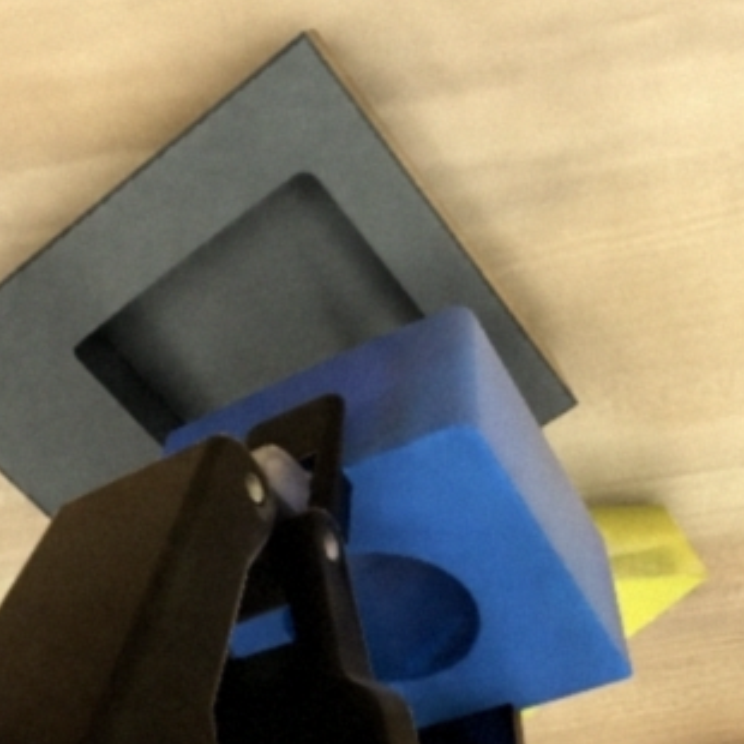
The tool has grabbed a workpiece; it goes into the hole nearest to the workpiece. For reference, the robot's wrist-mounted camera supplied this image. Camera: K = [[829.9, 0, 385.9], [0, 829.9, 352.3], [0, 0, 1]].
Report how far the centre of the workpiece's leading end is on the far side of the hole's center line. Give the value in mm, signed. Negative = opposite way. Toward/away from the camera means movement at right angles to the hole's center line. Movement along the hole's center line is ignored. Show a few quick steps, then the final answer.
Leading end at (390, 488), hole at (283, 376)
Gap along the axis ≈ 35.0 mm
Pushed straight in, it lands at (387, 420)
Its miss has a component of 34.4 px away from the camera
Scale that way ≈ 3.38 px/mm
Offset = 34.4 / 3.38 = 10.2 mm
Final answer: 10.2

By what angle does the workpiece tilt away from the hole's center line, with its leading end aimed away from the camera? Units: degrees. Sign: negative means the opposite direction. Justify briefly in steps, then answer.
If it were straight, the workpiece would be seen about 31° from end-on
It's seen about 43° from end-on
Its tail end leans 43 - 31 = 12° away from the camera, so its leading end points toward the camera
Final answer: -12

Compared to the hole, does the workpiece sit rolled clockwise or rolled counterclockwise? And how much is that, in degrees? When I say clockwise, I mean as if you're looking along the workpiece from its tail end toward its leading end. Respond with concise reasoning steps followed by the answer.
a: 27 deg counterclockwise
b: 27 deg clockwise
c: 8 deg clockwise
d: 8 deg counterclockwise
Across its leading end, its midline runs from (255, 540) to (542, 430)
Matched to the hole, that would run from (268, 552) to (531, 414)
So it's rolled about 8° clockwise
Final answer: c

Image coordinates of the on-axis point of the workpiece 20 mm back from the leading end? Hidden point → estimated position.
(386, 553)

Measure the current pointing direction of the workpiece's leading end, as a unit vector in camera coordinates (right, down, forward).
[0.05, -0.55, 0.83]

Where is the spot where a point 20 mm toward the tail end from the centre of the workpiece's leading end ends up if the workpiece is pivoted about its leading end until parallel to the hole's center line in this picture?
(392, 538)
